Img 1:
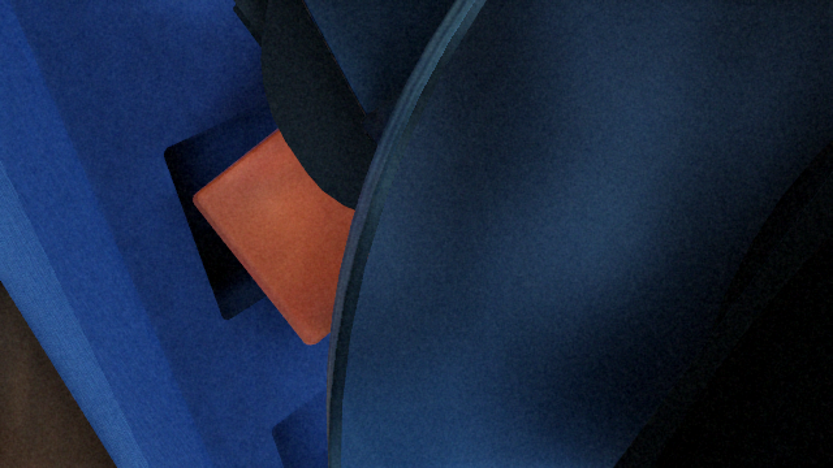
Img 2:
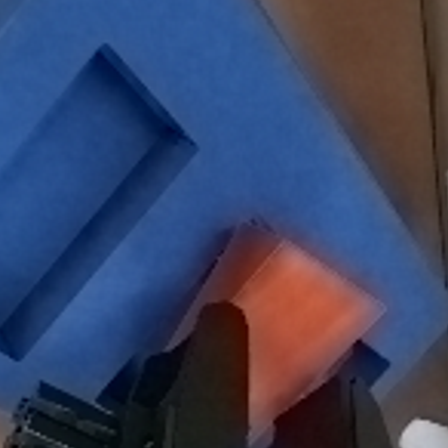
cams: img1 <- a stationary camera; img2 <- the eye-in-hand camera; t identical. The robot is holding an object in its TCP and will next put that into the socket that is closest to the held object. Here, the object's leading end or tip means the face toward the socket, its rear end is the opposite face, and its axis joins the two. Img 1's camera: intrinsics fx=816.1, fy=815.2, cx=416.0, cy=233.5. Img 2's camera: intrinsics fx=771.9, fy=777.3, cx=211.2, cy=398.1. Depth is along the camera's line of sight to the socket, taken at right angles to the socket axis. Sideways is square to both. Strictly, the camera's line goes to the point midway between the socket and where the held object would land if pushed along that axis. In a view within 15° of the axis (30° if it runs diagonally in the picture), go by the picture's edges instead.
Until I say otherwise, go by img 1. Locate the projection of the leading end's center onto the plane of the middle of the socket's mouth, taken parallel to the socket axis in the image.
[333, 165]
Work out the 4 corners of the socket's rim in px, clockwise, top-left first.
[158, 151], [425, 29], [457, 174], [225, 322]
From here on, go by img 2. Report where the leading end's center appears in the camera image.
[226, 354]
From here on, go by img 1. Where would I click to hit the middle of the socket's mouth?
[332, 165]
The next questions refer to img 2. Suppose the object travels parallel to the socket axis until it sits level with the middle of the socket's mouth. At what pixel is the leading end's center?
[209, 337]
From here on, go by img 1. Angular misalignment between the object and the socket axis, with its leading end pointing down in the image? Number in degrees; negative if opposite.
20
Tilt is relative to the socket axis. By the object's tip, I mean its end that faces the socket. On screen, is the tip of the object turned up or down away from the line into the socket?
down
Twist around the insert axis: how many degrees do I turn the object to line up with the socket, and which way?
10°, clockwise
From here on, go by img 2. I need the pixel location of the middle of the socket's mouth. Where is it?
[208, 338]
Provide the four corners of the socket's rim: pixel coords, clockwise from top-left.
[257, 211], [315, 278], [166, 446], [91, 403]
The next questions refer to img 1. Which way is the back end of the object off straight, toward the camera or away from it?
Toward the camera, by 11°.
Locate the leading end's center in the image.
[363, 170]
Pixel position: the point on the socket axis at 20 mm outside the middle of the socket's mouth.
[410, 178]
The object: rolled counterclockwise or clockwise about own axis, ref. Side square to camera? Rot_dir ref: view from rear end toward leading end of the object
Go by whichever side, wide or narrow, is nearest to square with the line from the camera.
counterclockwise
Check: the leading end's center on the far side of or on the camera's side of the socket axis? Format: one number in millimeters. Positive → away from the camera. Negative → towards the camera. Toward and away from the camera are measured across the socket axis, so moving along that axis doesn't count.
0.3
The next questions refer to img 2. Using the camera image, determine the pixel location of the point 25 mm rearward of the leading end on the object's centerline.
[262, 391]
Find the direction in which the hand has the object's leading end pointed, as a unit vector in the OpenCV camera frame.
[-0.28, -0.36, 0.89]
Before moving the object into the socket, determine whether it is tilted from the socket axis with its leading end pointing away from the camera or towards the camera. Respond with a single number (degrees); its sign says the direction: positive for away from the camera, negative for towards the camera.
22
